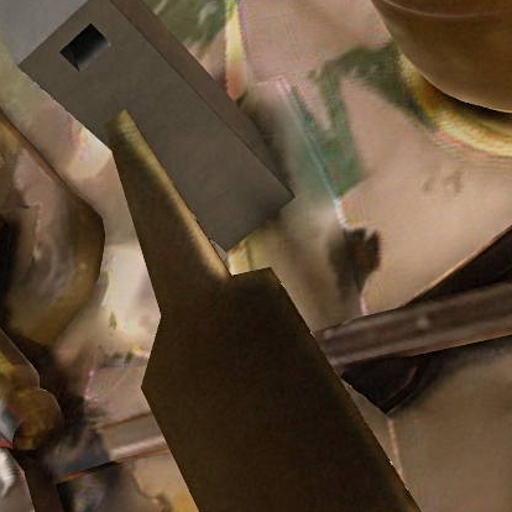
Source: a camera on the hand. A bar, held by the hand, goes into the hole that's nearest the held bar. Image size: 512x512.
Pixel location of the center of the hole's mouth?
(85, 48)
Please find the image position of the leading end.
(120, 125)
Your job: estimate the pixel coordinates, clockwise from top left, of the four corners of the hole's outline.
(58, 52), (90, 23), (111, 44), (80, 72)
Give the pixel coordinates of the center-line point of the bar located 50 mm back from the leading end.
(204, 307)
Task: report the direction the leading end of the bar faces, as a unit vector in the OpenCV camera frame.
[-0.37, -0.73, 0.57]
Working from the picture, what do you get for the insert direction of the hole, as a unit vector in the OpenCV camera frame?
[-0.36, -0.75, 0.56]
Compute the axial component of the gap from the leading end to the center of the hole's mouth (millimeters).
19 mm
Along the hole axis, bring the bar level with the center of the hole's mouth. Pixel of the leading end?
(96, 69)
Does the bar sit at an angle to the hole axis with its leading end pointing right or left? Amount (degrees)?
Left, 1°
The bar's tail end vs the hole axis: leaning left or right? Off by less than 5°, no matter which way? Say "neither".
neither
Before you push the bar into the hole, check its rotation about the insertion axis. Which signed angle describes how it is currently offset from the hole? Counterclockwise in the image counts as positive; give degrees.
-10°
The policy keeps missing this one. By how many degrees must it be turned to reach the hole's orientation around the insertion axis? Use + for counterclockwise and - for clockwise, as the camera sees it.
10°
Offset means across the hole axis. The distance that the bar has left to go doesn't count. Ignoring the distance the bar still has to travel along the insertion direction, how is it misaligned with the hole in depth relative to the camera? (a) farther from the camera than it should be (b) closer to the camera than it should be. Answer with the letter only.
a
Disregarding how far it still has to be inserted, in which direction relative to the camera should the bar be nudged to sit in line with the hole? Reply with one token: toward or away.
toward
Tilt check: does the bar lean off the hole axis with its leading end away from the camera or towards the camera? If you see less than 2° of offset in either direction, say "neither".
neither
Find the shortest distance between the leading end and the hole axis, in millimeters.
5 mm
